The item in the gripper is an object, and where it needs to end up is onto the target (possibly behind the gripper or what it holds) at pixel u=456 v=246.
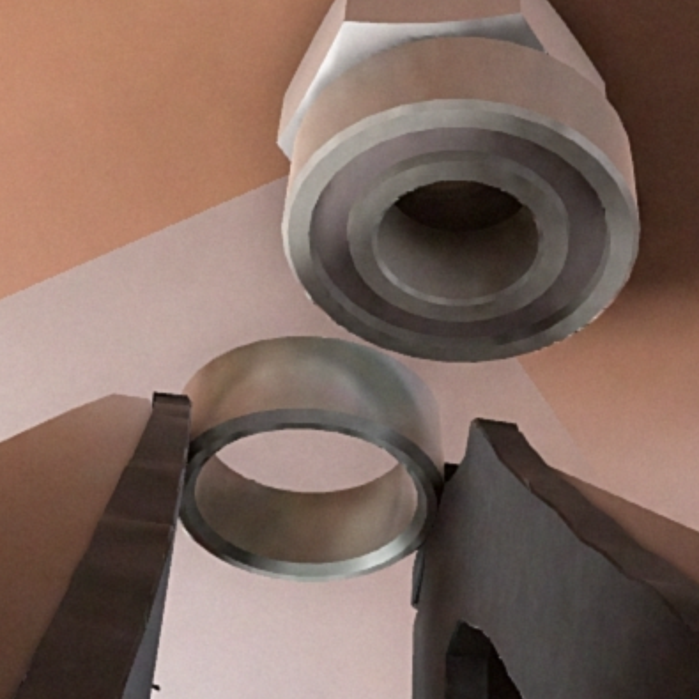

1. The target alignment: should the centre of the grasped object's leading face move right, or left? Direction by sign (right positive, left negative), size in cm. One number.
0.83

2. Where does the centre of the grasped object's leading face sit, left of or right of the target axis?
left

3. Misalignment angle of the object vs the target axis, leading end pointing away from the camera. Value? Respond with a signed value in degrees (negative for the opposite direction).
-1

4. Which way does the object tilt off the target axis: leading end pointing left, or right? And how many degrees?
left, 4°

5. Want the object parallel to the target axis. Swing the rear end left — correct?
yes

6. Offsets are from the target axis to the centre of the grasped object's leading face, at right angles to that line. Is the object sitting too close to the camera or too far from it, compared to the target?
Too far

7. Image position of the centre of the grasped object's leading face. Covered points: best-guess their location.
(308, 420)

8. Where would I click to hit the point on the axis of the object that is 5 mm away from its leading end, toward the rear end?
(306, 481)

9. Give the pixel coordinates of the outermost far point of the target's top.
(440, 368)

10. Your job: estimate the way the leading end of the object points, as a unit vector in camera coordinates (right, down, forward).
[0.07, -0.67, 0.74]

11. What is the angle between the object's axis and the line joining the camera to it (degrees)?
50°

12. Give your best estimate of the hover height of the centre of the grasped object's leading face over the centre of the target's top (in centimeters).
0.30 cm

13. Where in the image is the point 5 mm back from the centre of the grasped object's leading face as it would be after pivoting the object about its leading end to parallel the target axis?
(300, 479)

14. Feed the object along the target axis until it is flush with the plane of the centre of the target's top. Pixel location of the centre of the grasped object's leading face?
(312, 387)
